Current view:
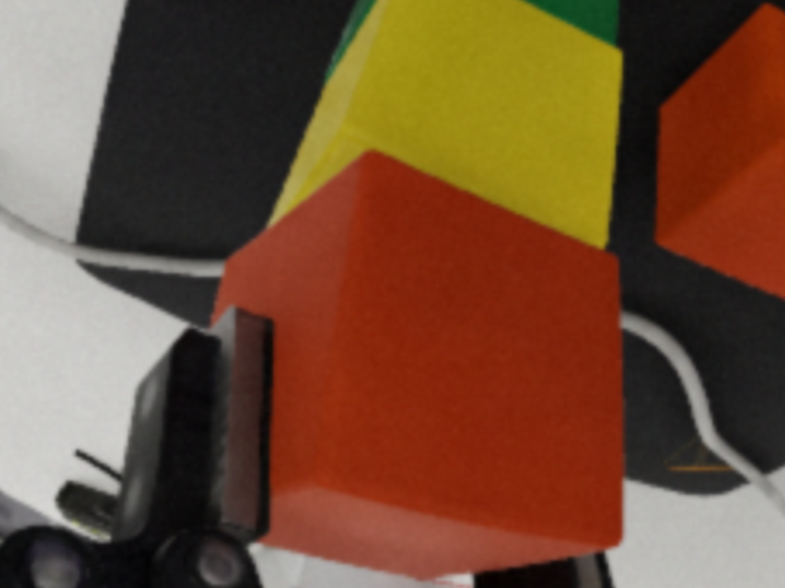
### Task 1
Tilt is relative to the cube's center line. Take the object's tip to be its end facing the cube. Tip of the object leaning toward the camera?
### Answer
Yes
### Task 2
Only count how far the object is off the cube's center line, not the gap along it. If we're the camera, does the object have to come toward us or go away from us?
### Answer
away from us
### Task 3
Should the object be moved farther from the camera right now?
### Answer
Yes
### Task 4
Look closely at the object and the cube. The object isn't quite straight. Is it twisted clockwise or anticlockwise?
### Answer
clockwise
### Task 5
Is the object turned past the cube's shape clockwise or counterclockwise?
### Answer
clockwise
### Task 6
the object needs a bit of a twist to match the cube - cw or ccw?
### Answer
ccw
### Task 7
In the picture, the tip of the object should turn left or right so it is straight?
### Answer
right
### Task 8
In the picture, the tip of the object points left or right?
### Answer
left
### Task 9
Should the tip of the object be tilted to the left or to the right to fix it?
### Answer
The tip should be tilted to the right.
